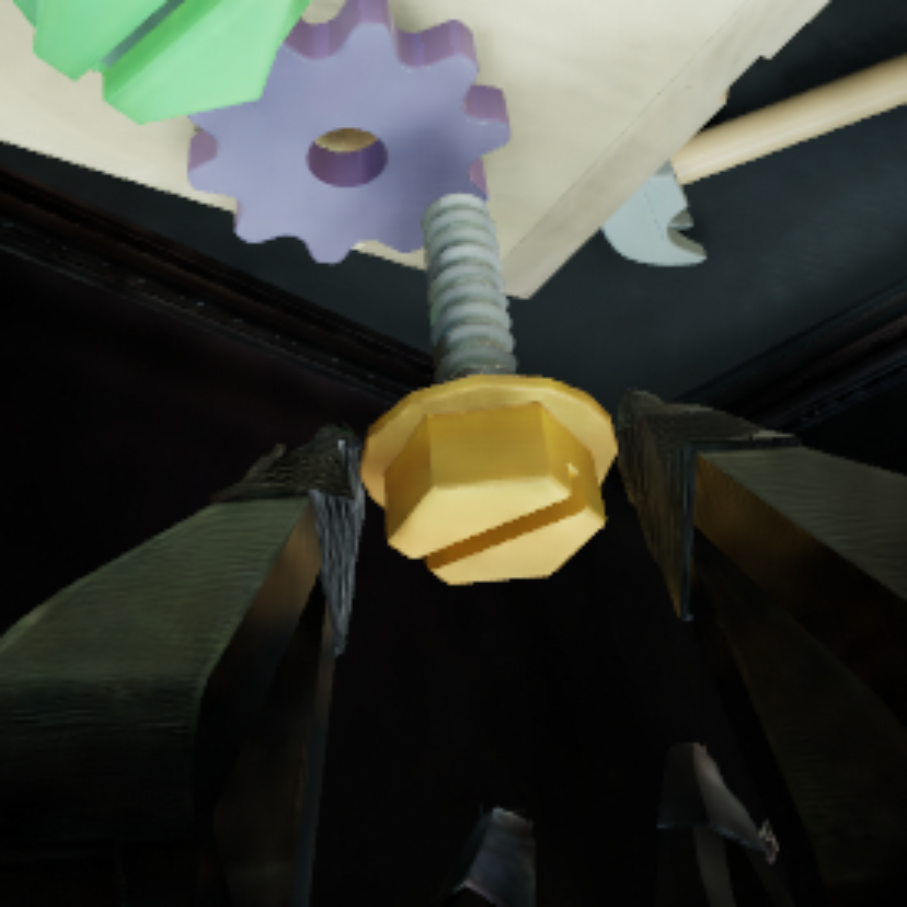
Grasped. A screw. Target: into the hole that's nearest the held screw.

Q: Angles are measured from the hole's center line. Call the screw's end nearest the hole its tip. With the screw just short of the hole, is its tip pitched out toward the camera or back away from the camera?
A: Back away from the camera

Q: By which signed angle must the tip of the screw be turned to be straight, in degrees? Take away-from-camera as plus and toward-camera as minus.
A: -6°

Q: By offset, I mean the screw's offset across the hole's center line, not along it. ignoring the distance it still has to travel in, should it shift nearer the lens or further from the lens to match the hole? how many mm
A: nearer the lens, 4.8 mm

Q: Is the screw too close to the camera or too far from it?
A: Too far

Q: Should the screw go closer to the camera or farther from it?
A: Closer

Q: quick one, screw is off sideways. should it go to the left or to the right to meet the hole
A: to the left

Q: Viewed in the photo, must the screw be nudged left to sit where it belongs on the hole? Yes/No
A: Yes

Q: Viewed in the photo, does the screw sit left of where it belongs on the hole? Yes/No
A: No
